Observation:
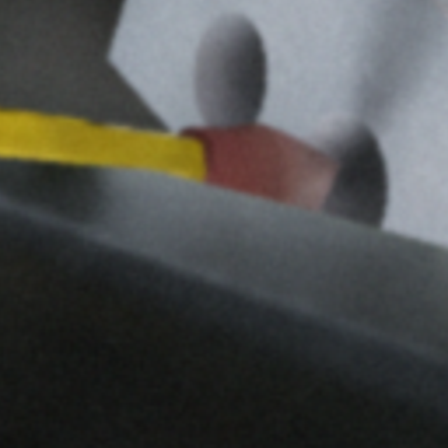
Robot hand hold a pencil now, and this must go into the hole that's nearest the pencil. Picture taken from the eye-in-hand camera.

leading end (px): (325, 187)
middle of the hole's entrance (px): (339, 185)
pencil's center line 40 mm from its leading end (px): (47, 149)
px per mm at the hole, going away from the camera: 5.2
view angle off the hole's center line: 51 degrees
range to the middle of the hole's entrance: 17.1 cm
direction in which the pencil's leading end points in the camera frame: [0.82, 0.20, 0.54]
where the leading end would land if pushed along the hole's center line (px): (341, 187)
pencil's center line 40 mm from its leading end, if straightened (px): (29, 187)
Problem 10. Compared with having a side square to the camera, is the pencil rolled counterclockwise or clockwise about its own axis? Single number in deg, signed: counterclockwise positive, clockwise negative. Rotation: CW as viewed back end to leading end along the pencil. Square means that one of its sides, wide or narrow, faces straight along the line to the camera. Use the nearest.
-28
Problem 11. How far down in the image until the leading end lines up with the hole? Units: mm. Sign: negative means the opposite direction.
-0.3
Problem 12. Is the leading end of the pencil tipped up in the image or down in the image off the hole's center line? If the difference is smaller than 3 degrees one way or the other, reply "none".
down
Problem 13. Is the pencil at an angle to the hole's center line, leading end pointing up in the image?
no
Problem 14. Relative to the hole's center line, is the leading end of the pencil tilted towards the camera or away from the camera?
away
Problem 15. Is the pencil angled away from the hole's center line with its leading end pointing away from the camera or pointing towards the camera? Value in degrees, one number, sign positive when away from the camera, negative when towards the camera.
5
